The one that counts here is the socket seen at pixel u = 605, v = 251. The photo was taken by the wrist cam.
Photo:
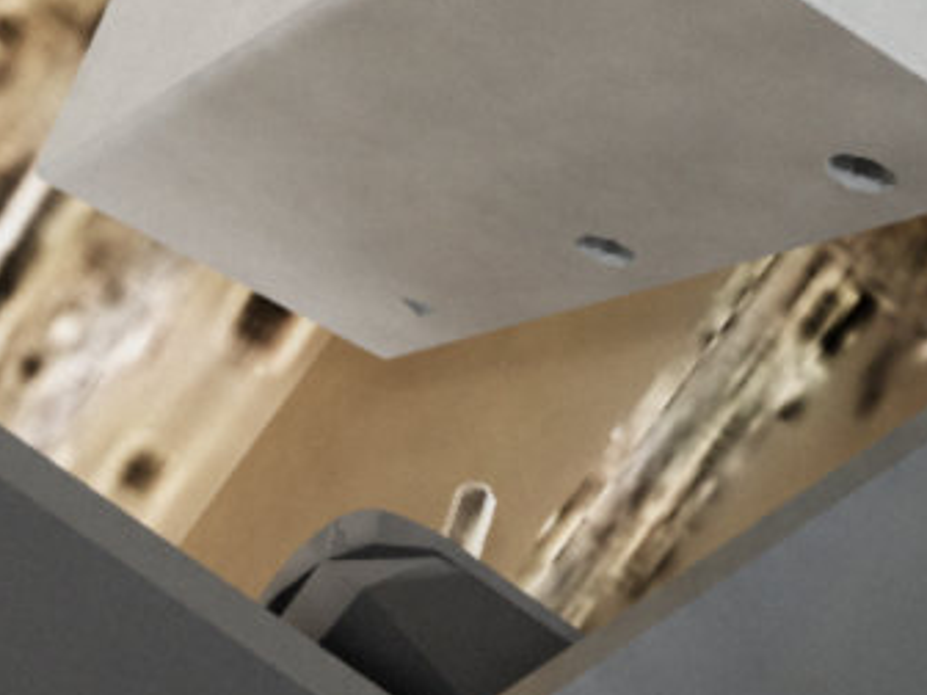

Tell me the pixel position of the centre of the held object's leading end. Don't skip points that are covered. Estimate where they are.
(479, 486)

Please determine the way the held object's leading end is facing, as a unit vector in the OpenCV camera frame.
[0.29, -0.85, 0.44]

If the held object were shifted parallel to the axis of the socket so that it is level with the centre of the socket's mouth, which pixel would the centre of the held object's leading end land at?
(541, 306)

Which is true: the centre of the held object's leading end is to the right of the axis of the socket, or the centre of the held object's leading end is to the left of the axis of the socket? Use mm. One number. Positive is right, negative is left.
-3.6

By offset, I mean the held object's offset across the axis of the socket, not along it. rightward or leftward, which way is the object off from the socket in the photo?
leftward

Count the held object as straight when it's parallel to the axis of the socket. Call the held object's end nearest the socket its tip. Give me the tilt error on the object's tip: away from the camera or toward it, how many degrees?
Away from the camera, 5.7°

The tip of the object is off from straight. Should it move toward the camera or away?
toward

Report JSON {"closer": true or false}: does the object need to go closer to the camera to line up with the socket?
{"closer": true}
